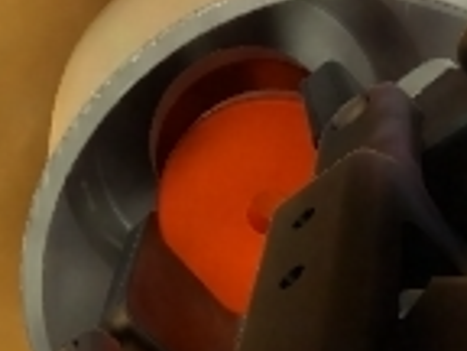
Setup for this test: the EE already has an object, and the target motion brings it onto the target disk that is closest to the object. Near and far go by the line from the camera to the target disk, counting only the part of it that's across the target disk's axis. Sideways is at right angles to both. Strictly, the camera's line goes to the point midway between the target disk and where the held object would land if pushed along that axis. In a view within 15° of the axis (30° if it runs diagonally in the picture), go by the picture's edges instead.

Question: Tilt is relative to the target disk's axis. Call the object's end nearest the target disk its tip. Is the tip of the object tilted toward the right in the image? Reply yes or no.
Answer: yes
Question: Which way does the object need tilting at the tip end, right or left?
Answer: Left
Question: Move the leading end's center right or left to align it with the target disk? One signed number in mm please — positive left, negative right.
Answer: -1
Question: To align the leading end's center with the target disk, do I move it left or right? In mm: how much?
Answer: Right, 1 mm
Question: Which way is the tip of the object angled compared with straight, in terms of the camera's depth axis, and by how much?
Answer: Away from the camera, 19°
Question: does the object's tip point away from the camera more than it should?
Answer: yes
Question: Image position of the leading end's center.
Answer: [274, 197]
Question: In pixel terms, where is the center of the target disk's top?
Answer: [254, 155]
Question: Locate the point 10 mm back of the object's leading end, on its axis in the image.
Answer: [269, 212]
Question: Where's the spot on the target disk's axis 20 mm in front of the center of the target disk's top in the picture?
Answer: [281, 200]
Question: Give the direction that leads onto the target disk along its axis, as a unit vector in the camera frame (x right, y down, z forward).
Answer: [-0.20, -0.40, 0.89]
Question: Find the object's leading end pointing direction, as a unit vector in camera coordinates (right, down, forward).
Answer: [0.13, -0.24, 0.96]
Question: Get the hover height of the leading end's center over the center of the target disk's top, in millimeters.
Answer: 18 mm
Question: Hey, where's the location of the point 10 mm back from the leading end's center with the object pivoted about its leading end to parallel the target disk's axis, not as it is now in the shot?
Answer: [290, 223]
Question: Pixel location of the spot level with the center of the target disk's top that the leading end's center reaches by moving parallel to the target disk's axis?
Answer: [250, 157]
